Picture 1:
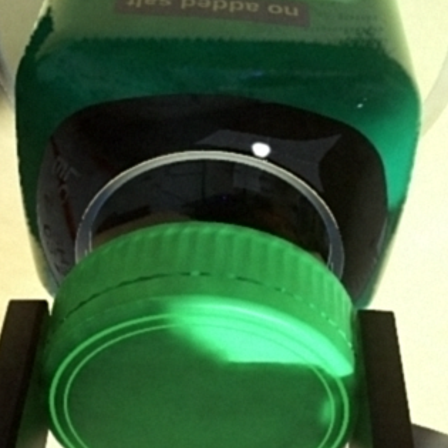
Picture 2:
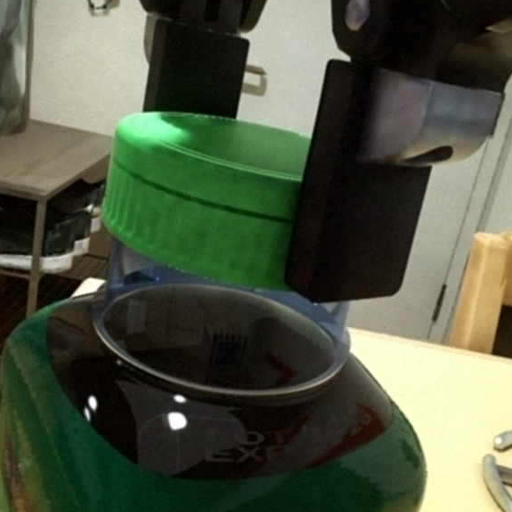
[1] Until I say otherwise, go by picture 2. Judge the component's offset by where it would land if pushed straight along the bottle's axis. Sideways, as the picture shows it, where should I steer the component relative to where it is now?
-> Further left

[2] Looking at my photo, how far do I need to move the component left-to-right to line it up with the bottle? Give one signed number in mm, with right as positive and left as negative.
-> -0.9 mm

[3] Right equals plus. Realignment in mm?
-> -0.9 mm
